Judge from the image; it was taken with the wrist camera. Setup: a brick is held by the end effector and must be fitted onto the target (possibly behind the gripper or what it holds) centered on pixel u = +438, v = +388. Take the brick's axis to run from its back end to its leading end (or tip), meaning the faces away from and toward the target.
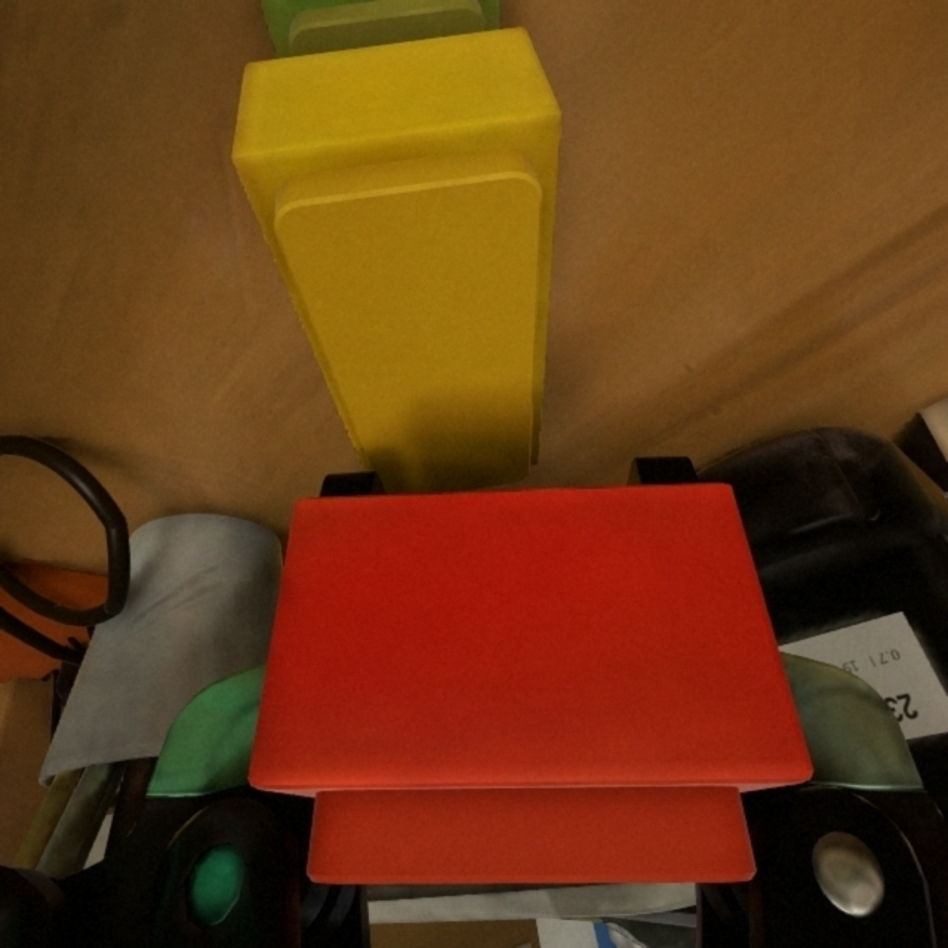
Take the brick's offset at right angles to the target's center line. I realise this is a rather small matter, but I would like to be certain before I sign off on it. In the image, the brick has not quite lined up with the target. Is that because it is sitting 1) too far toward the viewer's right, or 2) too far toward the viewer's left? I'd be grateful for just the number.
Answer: 1
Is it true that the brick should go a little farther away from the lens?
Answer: No
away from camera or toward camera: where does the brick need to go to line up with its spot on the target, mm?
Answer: toward camera, 7.1 mm
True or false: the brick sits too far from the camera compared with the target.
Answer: True
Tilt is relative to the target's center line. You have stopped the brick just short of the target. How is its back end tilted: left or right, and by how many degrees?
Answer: Left, 7°
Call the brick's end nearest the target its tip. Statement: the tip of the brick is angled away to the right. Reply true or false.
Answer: true
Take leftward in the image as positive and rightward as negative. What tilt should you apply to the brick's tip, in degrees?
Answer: 7°
